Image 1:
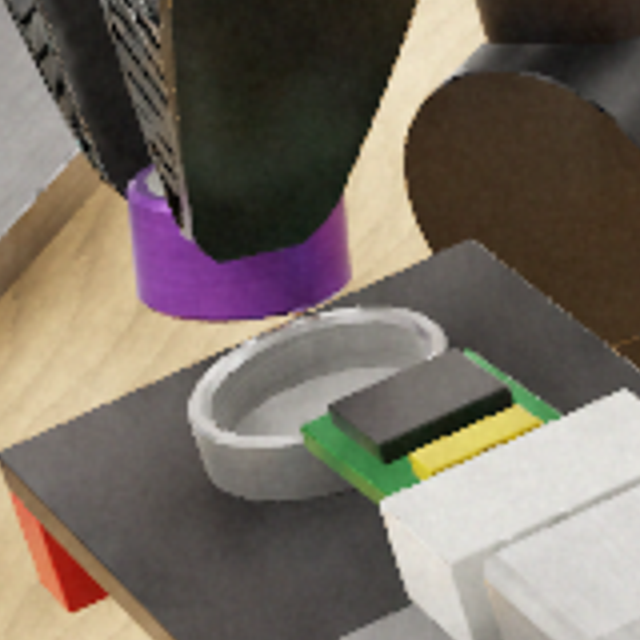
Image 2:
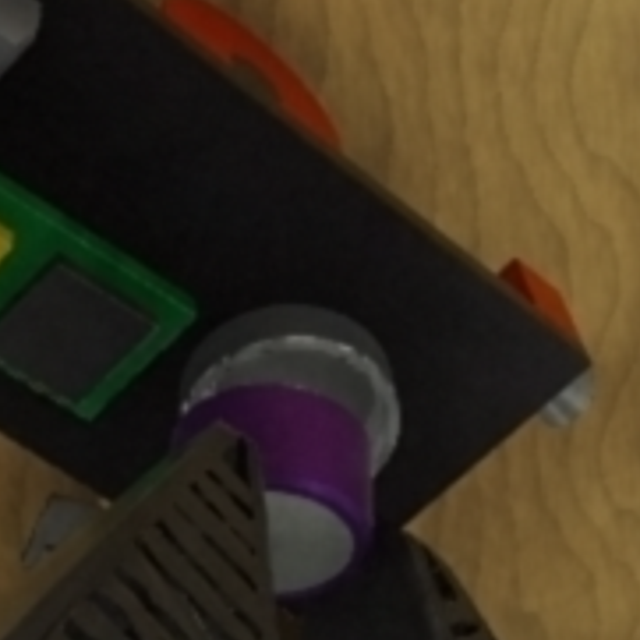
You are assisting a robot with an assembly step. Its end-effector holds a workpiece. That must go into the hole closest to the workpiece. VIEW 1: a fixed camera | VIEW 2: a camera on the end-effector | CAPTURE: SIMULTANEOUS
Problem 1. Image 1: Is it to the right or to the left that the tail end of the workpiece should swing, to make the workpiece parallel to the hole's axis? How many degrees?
left, 12°

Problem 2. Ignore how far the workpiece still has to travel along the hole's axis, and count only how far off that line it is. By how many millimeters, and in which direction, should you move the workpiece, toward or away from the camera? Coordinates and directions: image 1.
11.1 mm away from the camera

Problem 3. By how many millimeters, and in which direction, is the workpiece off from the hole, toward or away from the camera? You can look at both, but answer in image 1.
11.1 mm toward the camera

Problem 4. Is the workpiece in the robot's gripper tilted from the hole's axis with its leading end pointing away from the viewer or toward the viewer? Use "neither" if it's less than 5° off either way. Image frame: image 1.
toward

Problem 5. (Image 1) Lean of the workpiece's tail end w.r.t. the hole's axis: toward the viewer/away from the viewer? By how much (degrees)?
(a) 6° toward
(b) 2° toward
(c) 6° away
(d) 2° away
c
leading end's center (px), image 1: (244,289)
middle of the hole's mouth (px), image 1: (316,374)
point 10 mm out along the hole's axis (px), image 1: (283,273)
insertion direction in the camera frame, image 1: [0.29, 0.84, 0.45]
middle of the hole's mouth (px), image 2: (290,428)
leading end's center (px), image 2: (271,443)
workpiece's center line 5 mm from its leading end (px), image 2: (268,492)
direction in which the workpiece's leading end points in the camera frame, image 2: [0.04, -0.58, 0.81]
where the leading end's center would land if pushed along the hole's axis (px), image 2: (260,342)
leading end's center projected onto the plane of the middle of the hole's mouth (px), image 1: (294,441)
